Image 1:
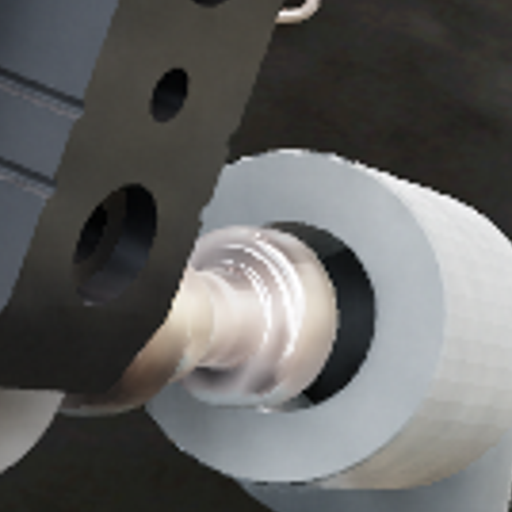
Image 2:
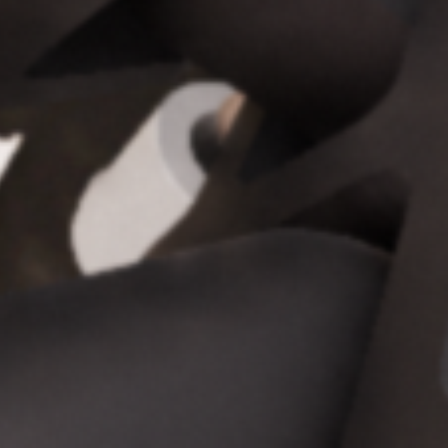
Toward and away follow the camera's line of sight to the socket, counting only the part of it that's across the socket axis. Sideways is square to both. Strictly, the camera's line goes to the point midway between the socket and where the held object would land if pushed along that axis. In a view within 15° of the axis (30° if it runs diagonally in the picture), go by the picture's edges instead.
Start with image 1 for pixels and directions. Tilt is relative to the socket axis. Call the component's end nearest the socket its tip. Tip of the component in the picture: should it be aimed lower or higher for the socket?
lower
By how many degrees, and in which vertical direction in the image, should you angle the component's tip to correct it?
6° down
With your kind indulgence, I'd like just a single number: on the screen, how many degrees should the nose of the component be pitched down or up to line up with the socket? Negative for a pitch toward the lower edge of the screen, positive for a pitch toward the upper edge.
-6°
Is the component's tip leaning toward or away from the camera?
It's leaning toward the camera.
